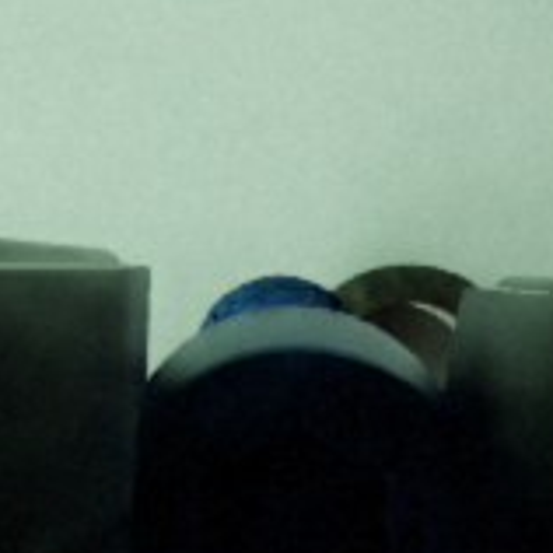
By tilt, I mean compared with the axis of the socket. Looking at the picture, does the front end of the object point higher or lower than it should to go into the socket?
higher

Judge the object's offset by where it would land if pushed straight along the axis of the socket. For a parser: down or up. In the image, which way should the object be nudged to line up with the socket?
down

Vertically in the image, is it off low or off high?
High

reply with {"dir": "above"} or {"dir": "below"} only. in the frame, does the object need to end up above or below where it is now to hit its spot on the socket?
{"dir": "below"}

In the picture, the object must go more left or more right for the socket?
More right

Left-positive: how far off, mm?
6.8 mm
